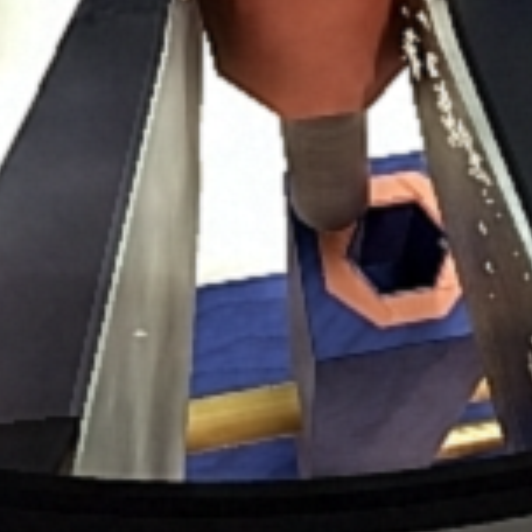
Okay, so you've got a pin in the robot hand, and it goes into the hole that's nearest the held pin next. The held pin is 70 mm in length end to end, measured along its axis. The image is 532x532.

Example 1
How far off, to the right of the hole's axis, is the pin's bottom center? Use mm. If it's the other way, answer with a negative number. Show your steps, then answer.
Bottom at (332, 210), hole at (398, 246)
Gap along the axis ≈ 0.7 mm
Pushed straight in, it lands at (332, 212)
Its miss has a component of 70.7 px to the left
Scale that way ≈ 7.74 px/mm
Offset = 70.7 / 7.74 = 9.1 mm
Final answer: -9.1
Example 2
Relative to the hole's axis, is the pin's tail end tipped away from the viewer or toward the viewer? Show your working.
Bottom at (332, 210)
30 mm back along its center line: (321, 99)
If it were straight, that would be at (338, 118)
The difference has a component of 16.3 px away from the viewer
At about 8.47 px/mm, that's 16.3 / 8.47 = 1.9 mm
Its tail end leans asin(1.9 / 30) = 4° that way, so its bottom points toward the viewer
Final answer: Away
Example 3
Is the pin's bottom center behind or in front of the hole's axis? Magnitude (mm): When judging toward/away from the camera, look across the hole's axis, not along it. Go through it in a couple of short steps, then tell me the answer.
Bottom at (332, 210), hole at (398, 246)
Gap along the axis ≈ 0.7 mm
Pushed straight in, it lands at (332, 212)
Its miss has a component of 25.0 px away from the viewer
Scale that way ≈ 7.34 px/mm
Offset = 25.0 / 7.34 = 3.4 mm
Final answer: Behind, 3.4 mm
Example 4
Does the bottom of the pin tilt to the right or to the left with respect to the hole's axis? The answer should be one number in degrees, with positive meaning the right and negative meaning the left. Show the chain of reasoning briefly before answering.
Bottom at (332, 210)
30 mm back along its center line: (321, 99)
If it were straight, that would be at (338, 118)
The difference has a component of 19.8 px to the left
At about 9.29 px/mm, that's 19.8 / 9.29 = 2.1 mm
Its tail end leans asin(2.1 / 30) = 4° that way, so its bottom points to the right
Final answer: 4
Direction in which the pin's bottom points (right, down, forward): [-0.05, 0.44, 0.90]
